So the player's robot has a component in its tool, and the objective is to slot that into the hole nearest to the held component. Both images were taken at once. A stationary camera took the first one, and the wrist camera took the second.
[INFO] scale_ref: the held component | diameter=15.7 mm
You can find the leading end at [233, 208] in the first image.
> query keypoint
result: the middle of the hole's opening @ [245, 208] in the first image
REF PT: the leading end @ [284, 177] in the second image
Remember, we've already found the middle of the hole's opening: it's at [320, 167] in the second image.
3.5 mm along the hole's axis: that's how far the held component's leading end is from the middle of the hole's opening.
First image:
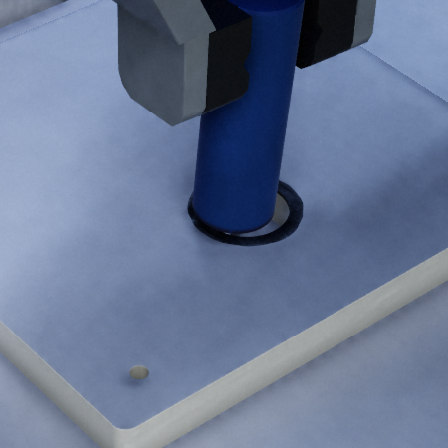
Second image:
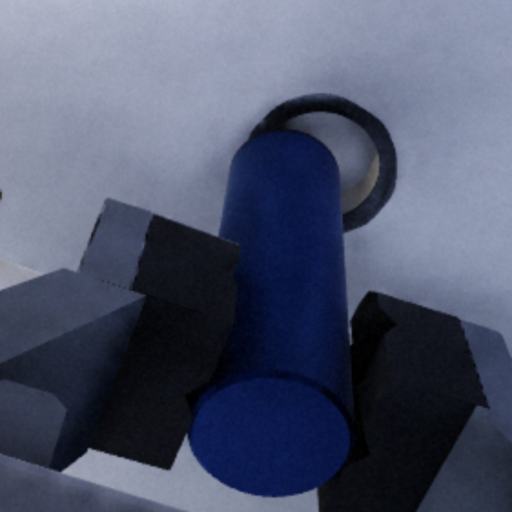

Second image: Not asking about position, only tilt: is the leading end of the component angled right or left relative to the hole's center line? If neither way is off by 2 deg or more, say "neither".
neither
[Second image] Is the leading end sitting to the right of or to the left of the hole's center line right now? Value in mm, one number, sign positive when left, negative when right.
5
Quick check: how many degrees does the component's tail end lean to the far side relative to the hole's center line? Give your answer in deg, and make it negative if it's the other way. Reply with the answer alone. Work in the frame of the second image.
4
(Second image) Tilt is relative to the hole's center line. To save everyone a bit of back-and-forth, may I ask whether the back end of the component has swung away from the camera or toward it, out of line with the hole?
Away
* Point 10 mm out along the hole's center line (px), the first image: [246, 167]
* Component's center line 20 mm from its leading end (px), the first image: [243, 124]
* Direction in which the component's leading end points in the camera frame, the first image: [-0.09, 0.68, 0.72]
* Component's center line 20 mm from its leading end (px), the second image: [280, 258]
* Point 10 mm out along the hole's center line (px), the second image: [320, 198]
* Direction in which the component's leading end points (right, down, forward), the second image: [0.04, -0.43, 0.90]
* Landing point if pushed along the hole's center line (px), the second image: [285, 166]
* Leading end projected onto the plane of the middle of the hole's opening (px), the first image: [232, 222]
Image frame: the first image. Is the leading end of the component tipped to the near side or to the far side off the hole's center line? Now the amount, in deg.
2 deg to the far side
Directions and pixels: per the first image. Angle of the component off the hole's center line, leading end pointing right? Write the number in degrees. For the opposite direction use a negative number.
-4
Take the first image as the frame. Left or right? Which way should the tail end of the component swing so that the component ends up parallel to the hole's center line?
Left
